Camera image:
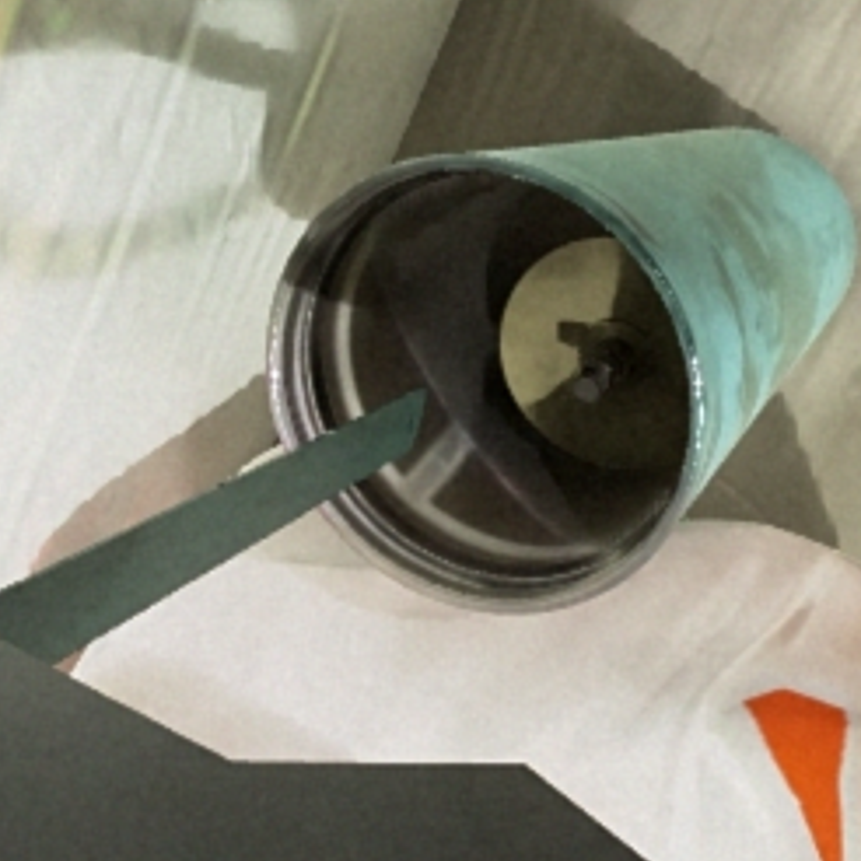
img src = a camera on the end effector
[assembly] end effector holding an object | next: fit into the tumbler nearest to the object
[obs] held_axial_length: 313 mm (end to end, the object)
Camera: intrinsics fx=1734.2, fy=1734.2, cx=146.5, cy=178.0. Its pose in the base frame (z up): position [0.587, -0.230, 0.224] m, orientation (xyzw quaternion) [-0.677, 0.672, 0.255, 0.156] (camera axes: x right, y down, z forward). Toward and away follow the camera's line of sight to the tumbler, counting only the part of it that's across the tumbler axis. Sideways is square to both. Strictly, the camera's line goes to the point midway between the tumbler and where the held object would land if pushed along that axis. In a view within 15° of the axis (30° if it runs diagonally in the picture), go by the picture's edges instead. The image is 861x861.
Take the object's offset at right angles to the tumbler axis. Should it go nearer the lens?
Yes
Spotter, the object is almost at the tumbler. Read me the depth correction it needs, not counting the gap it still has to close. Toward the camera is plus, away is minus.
+9.3 mm
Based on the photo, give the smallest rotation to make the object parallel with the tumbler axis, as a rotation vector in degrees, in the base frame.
[-11, -8, 0]
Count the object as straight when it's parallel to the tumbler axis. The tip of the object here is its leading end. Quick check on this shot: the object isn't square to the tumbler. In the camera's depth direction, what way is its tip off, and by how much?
Away from the camera, 13°
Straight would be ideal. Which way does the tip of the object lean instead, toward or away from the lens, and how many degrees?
Away from the lens, 13°
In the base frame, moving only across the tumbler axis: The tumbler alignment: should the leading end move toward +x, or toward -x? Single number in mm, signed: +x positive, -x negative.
4.8
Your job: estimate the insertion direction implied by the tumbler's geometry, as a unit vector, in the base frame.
[0.00, 0.00, -1.00]
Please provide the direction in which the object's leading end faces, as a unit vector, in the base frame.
[-0.13, 0.19, -0.97]
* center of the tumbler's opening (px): (467, 387)
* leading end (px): (420, 412)
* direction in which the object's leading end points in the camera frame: [0.39, 0.00, 0.92]
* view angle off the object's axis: 16 deg
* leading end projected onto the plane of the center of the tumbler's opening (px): (431, 407)
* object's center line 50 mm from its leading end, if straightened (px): (298, 482)
